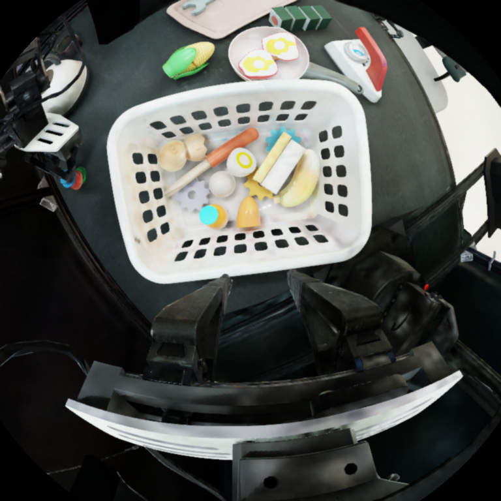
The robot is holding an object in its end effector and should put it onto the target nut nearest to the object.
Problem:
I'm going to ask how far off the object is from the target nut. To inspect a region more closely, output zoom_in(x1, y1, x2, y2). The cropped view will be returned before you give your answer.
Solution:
zoom_in(10, 130, 110, 230)
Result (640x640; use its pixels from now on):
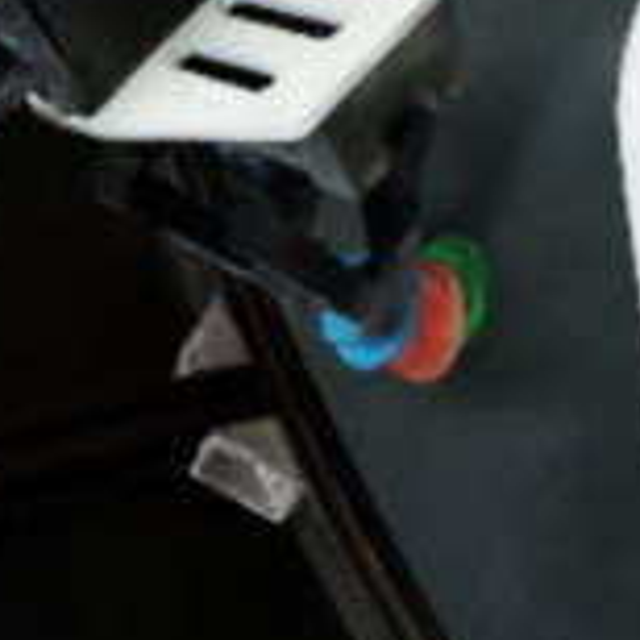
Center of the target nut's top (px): [395, 324]
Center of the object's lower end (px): [379, 306]
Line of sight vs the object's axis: 44°
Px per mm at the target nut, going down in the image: 3.7
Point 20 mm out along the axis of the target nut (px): [346, 330]
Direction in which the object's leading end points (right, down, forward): [-0.14, -0.09, 0.99]
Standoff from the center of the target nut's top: 9 mm
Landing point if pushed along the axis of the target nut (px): [400, 304]

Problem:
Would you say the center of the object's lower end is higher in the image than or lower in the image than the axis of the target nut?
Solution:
Higher

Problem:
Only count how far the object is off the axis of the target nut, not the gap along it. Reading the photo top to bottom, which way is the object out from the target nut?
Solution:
Toward the top

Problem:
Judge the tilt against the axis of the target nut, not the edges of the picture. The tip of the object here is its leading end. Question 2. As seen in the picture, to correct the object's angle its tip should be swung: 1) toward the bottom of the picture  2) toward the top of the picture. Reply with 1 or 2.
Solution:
2

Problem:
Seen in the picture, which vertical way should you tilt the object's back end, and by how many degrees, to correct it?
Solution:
Down, 15°
